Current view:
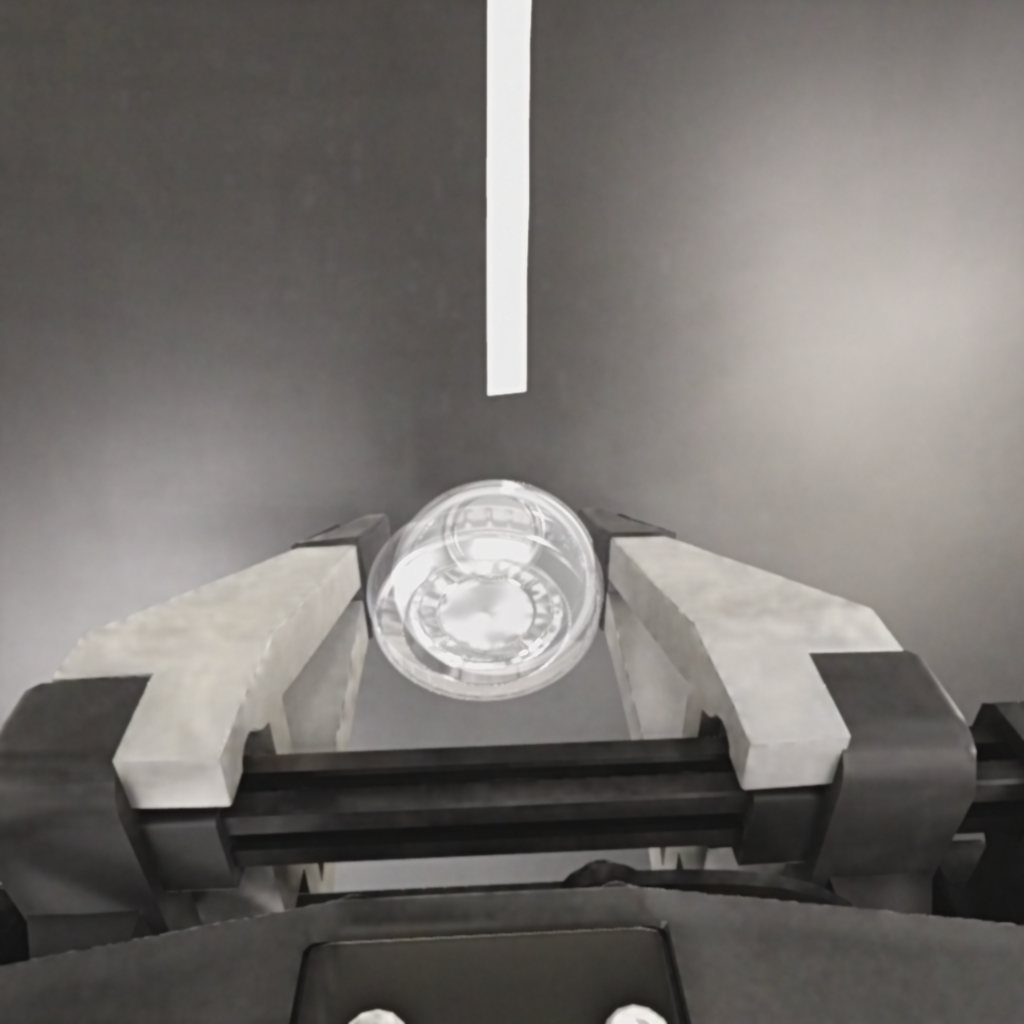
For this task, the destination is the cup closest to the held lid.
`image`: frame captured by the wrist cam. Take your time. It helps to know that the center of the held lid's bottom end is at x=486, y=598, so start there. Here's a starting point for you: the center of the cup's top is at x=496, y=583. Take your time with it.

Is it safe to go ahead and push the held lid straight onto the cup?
No. Swing the held lid's tail end 17 deg towards the camera, pivoting on its leading end. Move the held lid 2 mm right. Then guide it straight on.
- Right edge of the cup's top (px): x=601, y=581
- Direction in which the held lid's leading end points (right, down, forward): [-0.05, -0.54, 0.84]
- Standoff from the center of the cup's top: 7 mm
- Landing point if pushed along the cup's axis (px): x=486, y=585
